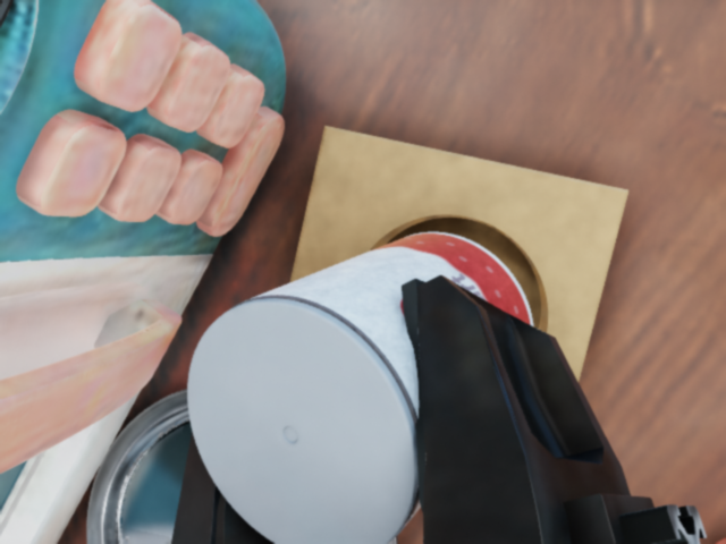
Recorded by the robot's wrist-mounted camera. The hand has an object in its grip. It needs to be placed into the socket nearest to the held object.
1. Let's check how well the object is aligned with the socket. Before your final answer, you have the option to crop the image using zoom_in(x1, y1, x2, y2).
zoom_in(210, 60, 590, 440)
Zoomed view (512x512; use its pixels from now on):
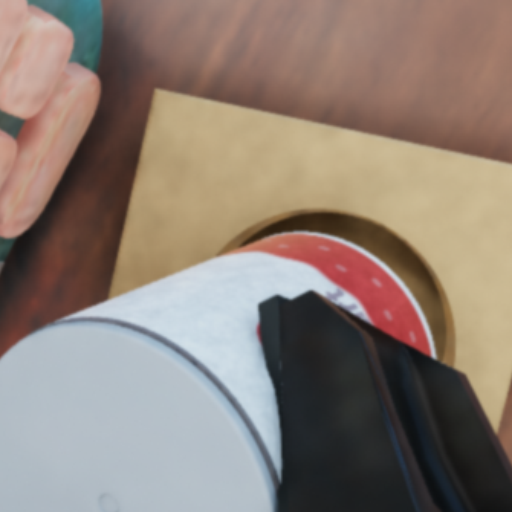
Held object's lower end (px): (312, 356)
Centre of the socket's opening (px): (316, 343)
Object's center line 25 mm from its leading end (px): (245, 405)
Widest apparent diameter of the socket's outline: 272 px
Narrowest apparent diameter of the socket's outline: 266 px
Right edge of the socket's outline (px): (455, 346)
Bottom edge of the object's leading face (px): (322, 475)
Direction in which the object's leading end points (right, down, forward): [0.50, -0.23, 0.83]
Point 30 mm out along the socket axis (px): (305, 364)
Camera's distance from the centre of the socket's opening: 17.1 cm
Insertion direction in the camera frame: [0.17, -0.05, 0.98]

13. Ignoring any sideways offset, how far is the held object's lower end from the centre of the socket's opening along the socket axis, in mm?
Unclear from nearly end-on: probably 2 to 20 mm. A side view would settle it.
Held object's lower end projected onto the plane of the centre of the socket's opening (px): (316, 348)
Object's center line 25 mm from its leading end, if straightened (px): (302, 377)

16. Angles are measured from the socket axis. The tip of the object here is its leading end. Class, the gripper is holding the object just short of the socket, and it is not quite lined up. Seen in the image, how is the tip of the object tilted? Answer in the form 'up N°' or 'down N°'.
up 11.1°

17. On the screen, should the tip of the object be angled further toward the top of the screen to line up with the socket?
No

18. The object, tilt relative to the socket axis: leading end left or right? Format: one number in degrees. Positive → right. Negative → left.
+20.3

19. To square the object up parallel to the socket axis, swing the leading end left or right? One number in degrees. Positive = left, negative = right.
+20.3

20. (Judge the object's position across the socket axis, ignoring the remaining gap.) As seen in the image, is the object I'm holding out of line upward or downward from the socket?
downward

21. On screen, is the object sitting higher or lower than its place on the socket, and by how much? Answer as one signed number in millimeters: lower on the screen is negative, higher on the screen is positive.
-1.0 mm
